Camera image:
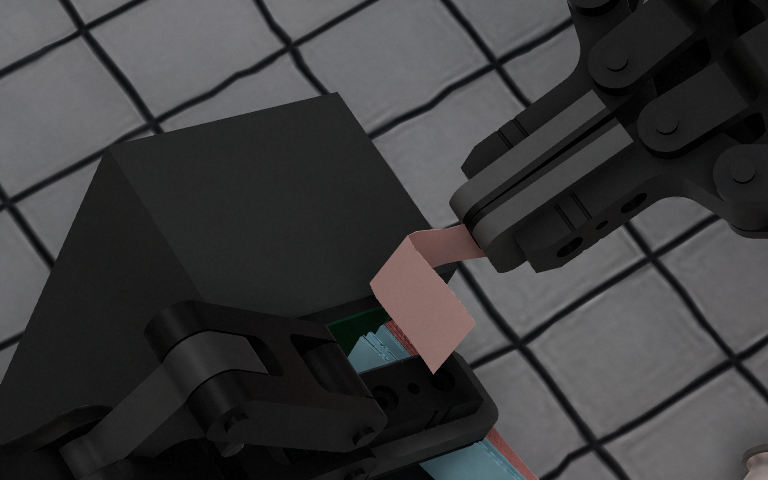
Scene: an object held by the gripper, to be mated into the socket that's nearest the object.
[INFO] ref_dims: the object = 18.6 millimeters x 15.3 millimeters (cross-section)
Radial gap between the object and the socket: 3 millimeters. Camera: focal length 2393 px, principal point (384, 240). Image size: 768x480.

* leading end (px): (369, 344)
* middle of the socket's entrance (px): (340, 346)
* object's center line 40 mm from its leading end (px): (487, 472)
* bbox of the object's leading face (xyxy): [333, 308, 406, 380]
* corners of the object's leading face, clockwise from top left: (361, 334), (406, 308), (377, 353), (333, 380)
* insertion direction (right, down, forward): [-0.52, -0.76, 0.39]
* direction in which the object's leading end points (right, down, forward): [-0.66, -0.70, 0.27]
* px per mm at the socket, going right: 4.4
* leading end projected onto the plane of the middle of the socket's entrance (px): (362, 334)
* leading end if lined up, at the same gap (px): (347, 357)
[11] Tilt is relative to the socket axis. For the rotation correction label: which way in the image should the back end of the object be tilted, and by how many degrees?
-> Left, 8.8°
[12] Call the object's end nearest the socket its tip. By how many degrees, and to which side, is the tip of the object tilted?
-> 8.8° to the left
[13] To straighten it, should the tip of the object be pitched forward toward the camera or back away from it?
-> The tip should be pitched back away from the camera.
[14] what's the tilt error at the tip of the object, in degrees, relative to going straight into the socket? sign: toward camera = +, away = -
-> +6.8°
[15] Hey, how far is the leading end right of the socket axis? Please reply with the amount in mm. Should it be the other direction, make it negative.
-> 5.8
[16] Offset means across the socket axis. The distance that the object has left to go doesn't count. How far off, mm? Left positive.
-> -5.8 mm
